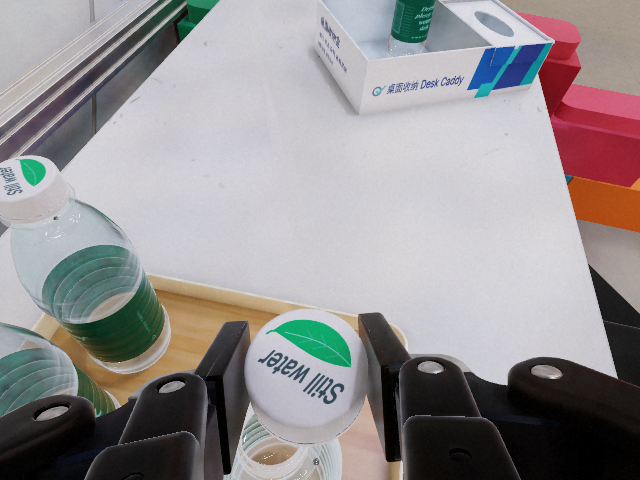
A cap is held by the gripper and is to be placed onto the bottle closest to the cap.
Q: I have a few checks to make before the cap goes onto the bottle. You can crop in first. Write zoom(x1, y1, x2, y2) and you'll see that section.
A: zoom(160, 230, 410, 480)
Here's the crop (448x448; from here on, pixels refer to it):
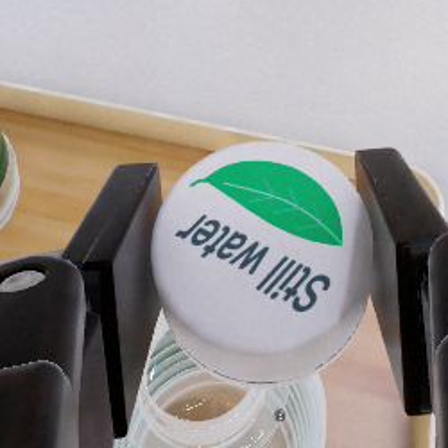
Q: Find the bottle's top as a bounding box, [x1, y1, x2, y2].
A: [128, 280, 270, 434]
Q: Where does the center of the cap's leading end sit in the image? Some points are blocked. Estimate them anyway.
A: (265, 275)
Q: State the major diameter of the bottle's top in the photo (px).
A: 155
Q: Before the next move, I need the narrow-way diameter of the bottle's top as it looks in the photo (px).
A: 141
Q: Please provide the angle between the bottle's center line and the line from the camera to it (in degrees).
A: 13.1
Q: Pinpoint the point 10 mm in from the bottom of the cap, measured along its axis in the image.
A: (262, 249)
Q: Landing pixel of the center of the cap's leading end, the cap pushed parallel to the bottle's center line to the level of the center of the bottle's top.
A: (259, 320)
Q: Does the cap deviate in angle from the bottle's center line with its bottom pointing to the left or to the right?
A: right
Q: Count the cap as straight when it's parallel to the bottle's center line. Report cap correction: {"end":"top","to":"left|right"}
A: {"end":"top","to":"right"}
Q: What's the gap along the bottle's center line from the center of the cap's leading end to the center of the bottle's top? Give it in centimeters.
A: Hard to tell when looking along the axis: roughly 1.4 to 2.9 cm. A side view would help.
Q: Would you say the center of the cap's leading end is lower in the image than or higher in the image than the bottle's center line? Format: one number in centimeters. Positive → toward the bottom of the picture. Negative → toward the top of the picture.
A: -0.6
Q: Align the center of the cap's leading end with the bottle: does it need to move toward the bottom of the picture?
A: yes
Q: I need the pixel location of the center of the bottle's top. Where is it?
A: (199, 352)
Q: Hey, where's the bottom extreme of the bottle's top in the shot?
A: (194, 434)
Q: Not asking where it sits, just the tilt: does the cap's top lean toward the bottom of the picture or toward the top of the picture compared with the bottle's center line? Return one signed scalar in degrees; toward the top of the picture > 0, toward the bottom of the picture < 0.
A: +2.5
